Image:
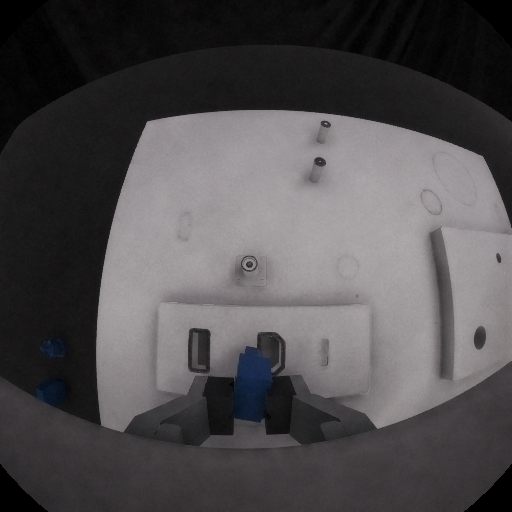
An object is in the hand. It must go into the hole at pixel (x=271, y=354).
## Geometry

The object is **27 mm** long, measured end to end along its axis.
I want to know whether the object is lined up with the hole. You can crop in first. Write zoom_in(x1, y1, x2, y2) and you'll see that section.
zoom_in(180, 320, 290, 430)
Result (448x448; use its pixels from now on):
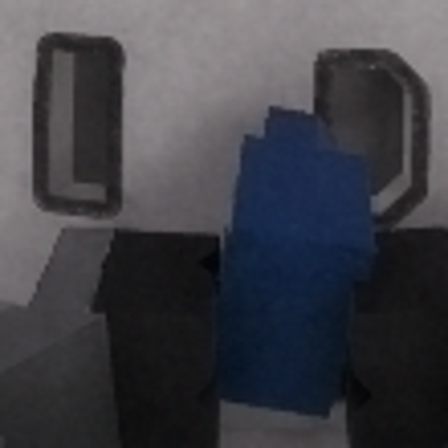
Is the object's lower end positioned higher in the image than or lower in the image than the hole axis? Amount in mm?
lower, 2.6 mm
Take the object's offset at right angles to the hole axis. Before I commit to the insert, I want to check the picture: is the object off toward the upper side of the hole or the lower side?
It's off toward the lower side in the picture.
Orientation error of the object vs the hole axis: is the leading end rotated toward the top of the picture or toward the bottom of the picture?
up
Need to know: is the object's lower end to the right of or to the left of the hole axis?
left
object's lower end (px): [291, 178]
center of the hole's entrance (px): [371, 142]
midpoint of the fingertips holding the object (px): [280, 285]
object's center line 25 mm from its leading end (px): [275, 315]
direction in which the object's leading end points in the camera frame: [0.04, -0.07, 1.00]
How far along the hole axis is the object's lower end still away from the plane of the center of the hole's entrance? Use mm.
Hard to tell from nearly end-on: about 7 to 20 mm. A look from the side would settle it.
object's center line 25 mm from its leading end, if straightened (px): [279, 229]
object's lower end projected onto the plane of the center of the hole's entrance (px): [295, 162]
